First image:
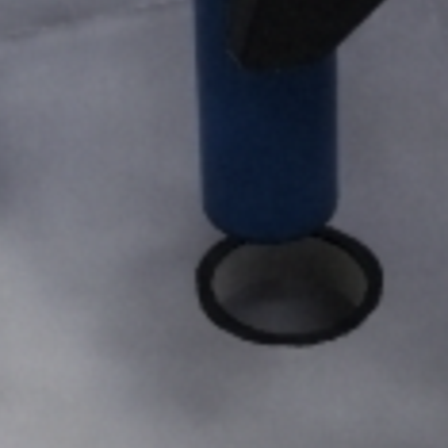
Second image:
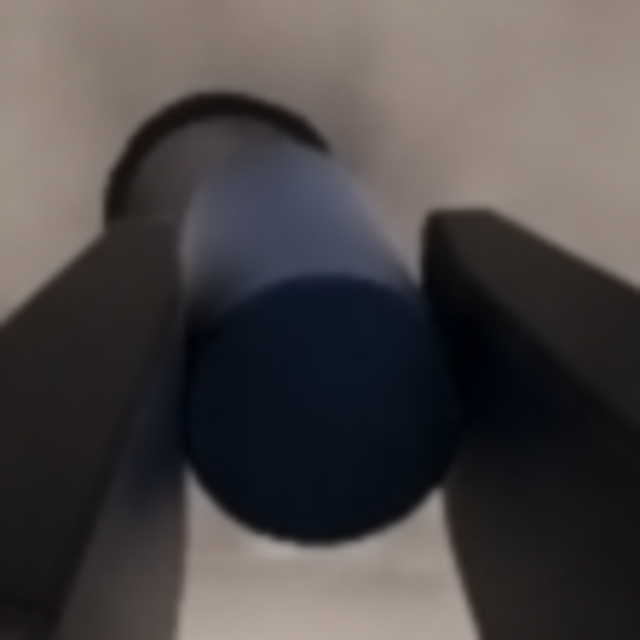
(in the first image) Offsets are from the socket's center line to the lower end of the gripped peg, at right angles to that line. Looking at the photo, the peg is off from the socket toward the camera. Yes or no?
No
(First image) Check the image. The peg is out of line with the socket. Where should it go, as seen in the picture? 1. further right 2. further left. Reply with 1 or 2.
1
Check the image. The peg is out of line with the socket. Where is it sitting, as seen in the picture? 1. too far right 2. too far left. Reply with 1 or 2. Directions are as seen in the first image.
2
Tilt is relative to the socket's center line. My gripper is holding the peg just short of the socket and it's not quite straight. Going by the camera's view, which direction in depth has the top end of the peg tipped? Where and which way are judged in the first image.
Toward the camera
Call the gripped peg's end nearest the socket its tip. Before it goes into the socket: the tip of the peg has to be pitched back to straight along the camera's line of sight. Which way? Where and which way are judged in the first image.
Toward the lens
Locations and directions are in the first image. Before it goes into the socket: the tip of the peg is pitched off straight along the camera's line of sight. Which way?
Away from the lens
